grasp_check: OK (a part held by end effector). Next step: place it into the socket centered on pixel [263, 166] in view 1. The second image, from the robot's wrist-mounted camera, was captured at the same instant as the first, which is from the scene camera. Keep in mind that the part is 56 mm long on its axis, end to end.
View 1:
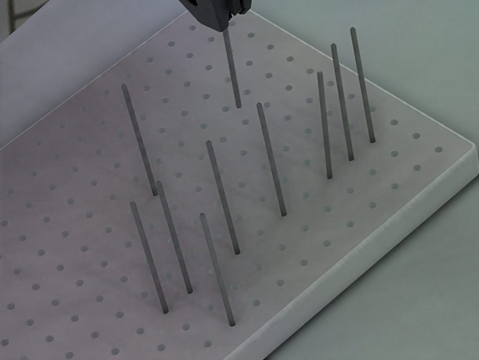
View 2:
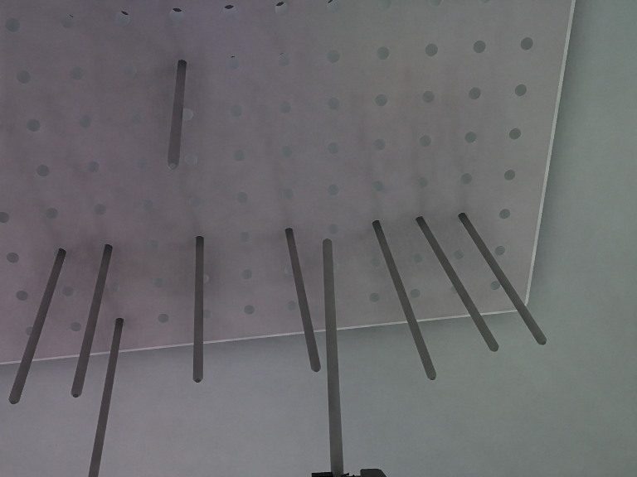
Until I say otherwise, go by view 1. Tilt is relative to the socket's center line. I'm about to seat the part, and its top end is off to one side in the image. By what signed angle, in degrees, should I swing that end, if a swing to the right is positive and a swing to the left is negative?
-1.7°

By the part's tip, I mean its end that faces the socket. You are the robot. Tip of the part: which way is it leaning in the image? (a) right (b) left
b
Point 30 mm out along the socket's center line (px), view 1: (247, 97)
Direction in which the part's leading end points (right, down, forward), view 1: [0.10, 0.51, 0.86]
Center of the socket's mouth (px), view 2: (333, 148)
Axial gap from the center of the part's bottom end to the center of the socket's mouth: 33 mm

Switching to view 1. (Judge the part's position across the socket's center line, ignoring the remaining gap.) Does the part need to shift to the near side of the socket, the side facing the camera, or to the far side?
far

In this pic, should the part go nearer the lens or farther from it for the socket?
Farther
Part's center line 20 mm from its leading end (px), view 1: (232, 70)
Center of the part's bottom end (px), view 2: (327, 240)
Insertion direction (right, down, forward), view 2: [-0.13, -0.49, 0.86]

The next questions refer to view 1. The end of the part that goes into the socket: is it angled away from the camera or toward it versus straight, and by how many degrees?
Away from the camera, 14.3°

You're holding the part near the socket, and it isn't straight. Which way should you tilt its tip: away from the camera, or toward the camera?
toward
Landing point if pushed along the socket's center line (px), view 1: (257, 182)
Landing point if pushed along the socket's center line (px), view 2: (305, 164)
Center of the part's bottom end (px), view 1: (239, 107)
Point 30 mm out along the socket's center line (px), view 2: (358, 213)

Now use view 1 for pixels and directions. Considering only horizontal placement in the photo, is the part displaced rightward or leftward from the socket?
It's displaced leftward.
